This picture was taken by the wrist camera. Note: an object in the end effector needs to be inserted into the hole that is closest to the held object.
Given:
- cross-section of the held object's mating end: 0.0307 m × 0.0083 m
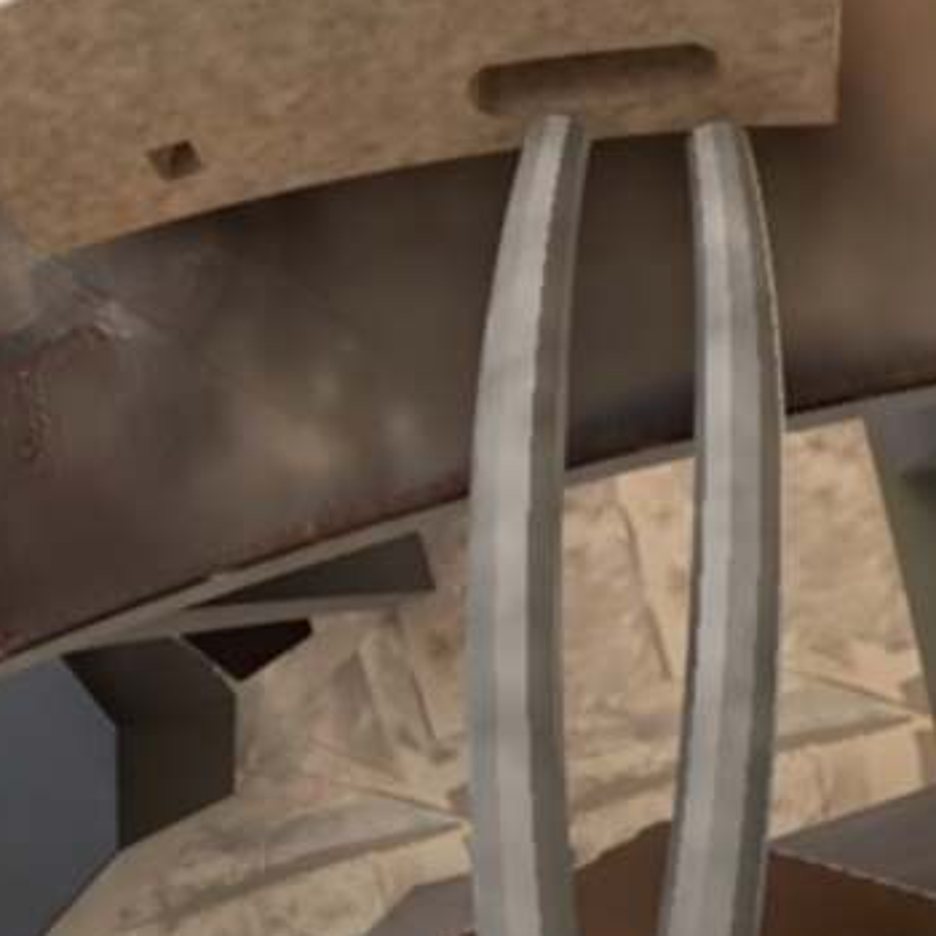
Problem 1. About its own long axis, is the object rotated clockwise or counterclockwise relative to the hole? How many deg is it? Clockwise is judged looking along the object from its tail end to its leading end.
clockwise, 8.3°

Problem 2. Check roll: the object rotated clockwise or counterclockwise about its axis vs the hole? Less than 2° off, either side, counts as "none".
clockwise

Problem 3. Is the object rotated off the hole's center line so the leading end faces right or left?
right

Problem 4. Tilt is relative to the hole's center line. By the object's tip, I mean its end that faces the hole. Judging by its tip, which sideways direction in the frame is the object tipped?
Right

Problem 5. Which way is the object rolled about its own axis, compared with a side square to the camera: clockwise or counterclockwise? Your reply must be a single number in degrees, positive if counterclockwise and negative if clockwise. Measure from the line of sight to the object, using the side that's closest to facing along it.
-1.5

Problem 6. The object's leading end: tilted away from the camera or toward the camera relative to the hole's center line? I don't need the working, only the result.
toward

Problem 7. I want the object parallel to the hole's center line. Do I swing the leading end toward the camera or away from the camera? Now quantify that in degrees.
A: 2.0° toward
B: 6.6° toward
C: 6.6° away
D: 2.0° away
C
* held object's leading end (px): (638, 134)
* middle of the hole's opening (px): (594, 79)
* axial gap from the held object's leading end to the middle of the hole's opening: 11.4 mm
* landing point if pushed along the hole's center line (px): (635, 78)
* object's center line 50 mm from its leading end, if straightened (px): (659, 477)
